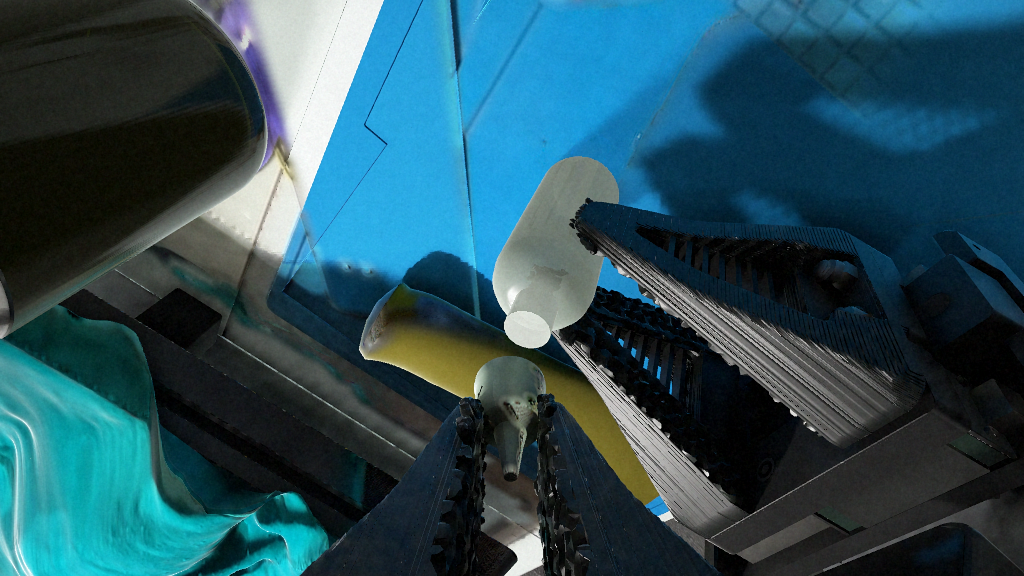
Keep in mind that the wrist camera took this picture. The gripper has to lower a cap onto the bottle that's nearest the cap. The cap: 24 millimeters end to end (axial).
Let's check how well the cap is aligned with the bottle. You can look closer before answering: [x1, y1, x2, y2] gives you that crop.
[350, 230, 620, 500]
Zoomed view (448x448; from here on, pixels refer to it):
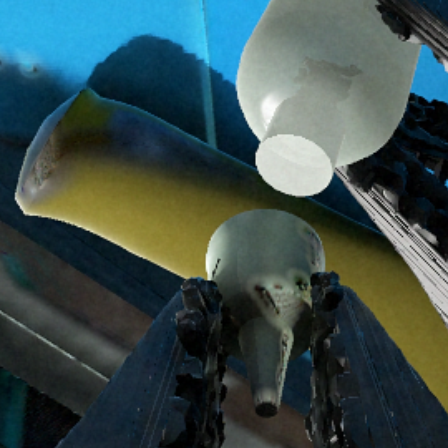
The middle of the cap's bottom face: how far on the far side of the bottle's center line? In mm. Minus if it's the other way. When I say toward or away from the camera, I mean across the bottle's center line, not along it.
3.1
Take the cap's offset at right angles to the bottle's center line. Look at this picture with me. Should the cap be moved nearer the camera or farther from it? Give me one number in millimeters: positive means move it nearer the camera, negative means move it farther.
+3.1 mm
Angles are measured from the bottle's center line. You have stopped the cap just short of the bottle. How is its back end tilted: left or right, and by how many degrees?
Right, 13.3°
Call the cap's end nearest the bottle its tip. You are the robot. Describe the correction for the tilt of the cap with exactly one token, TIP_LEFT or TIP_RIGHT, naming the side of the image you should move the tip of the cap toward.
TIP_RIGHT
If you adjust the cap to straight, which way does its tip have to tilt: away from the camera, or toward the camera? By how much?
Toward the camera, 11.3 degrees
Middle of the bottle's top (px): (293, 166)
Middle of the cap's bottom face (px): (265, 256)
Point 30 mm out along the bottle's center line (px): (225, 340)
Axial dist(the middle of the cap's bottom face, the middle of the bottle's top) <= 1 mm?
No
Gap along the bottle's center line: 14.1 mm
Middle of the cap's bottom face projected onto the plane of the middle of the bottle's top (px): (293, 183)
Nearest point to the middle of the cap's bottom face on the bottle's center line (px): (265, 238)
